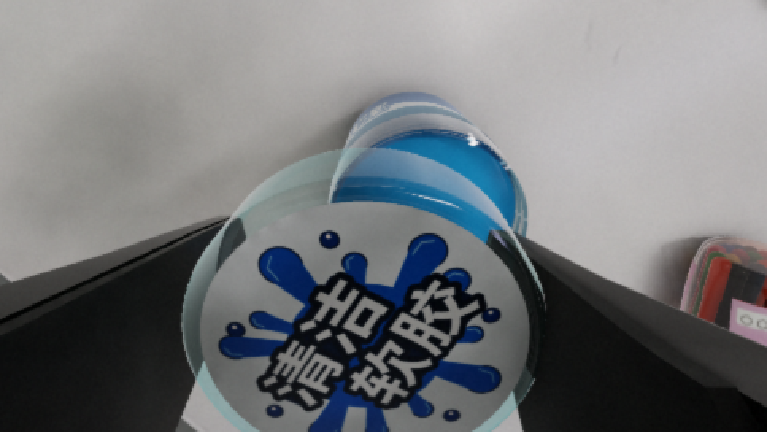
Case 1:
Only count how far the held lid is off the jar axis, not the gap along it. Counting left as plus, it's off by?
16.5 mm
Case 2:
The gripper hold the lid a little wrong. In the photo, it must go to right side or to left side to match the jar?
Right side
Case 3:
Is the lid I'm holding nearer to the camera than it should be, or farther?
It's nearer than it should be.
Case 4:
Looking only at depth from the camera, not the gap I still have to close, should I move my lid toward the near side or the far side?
Toward the far side.
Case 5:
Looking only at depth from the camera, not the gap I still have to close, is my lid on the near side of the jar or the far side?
It's on the near side.
